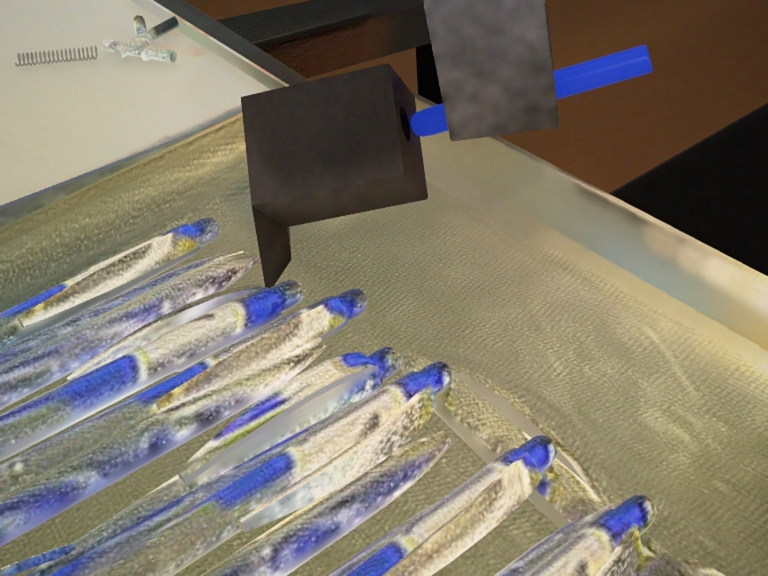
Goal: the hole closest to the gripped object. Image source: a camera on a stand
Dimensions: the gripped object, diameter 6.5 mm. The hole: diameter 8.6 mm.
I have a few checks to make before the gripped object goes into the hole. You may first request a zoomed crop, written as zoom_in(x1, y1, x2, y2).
zoom_in(360, 80, 460, 180)
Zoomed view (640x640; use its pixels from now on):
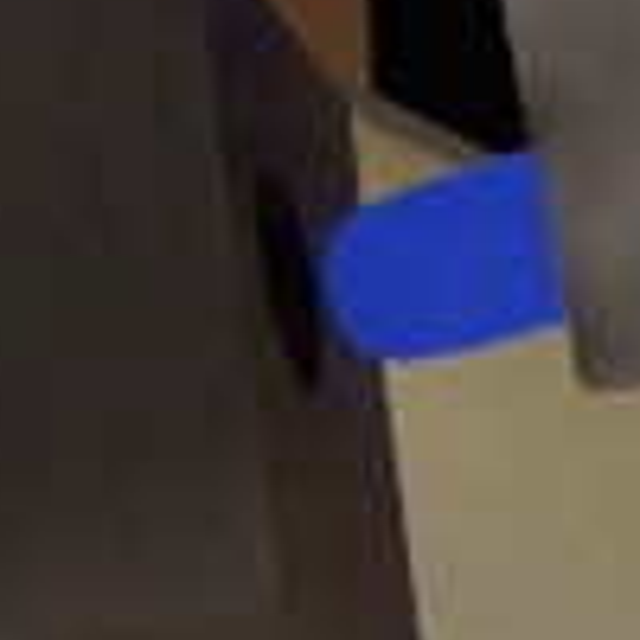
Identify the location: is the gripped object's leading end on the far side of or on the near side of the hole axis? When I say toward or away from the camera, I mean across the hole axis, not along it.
far side
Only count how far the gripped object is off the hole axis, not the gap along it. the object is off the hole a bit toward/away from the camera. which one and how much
away, 3 mm
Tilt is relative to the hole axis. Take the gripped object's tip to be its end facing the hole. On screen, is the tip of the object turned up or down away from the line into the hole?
down
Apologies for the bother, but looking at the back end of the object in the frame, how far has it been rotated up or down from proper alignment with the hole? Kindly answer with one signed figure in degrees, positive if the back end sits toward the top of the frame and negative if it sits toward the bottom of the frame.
+4°
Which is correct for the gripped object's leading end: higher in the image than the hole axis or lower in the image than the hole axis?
lower
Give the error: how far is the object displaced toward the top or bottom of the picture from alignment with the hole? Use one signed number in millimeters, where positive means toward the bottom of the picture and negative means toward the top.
+1 mm
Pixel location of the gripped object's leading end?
(338, 296)
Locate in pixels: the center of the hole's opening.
(289, 278)
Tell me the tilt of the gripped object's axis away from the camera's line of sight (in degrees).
78 degrees
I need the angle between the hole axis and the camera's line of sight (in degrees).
78 degrees
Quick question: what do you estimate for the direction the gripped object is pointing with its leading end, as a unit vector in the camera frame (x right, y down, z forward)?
[-0.93, 0.23, 0.27]
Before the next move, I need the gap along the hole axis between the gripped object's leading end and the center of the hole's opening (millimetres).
1 mm
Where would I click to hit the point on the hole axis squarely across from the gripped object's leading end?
(316, 272)
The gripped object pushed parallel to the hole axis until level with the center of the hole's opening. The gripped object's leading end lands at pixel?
(311, 302)
